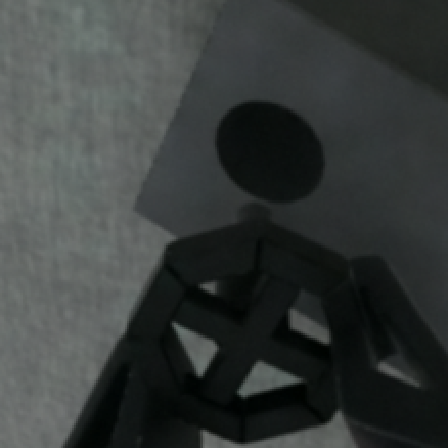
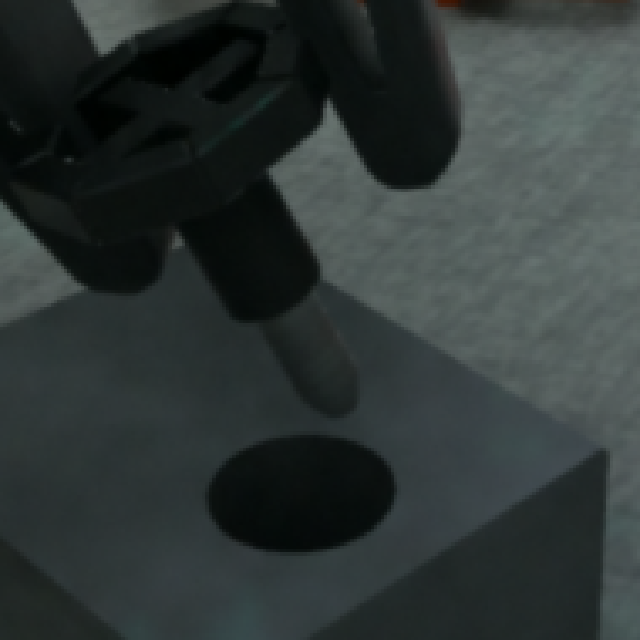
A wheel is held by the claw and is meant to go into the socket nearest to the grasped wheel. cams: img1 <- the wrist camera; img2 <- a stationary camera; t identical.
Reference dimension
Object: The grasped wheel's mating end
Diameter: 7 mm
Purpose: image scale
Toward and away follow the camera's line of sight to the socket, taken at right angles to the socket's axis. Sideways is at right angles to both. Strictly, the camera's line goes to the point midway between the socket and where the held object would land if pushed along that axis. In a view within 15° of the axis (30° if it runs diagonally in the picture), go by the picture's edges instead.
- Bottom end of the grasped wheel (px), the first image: [254, 211]
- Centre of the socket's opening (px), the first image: [269, 153]
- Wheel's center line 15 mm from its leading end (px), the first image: [252, 277]
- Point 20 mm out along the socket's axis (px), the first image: [192, 258]
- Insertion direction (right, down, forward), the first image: [0.33, -0.43, 0.84]
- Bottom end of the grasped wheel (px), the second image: [343, 407]
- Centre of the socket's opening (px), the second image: [302, 491]
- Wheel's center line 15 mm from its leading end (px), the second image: [249, 245]
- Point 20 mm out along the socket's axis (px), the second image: [292, 245]
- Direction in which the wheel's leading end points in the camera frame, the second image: [0.33, 0.79, 0.52]
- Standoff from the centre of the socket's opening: 3.3 mm
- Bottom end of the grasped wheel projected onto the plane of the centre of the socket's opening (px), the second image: [344, 444]
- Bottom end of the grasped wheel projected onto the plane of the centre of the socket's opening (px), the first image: [265, 196]
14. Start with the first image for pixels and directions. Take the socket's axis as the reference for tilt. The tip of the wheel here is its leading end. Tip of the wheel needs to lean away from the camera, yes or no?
No
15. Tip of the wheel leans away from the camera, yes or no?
Yes
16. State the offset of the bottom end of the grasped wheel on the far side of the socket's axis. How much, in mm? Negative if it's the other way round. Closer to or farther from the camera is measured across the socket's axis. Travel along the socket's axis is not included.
5.3
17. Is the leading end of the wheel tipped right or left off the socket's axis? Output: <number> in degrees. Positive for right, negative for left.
-13
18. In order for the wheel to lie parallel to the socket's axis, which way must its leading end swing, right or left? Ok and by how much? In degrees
13° right
